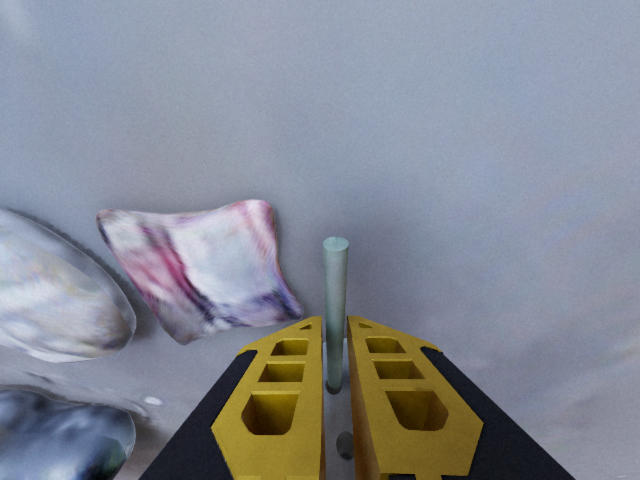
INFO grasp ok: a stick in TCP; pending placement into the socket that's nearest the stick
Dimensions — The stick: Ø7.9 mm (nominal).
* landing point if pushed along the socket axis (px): (334, 381)
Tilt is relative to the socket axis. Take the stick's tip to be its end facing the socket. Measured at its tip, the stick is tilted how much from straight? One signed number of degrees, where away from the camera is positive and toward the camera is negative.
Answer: +4°
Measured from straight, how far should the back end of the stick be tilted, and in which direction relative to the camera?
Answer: 4°, away from the camera
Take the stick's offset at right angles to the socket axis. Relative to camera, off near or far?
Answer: Far
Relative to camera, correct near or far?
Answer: Near
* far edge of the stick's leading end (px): (334, 373)
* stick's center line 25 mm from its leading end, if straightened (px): (333, 355)
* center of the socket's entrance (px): (333, 385)
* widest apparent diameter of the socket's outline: 19 px
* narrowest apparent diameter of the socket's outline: 17 px
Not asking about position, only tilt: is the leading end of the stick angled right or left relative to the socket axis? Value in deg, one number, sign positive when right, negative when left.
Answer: -1
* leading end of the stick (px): (334, 380)
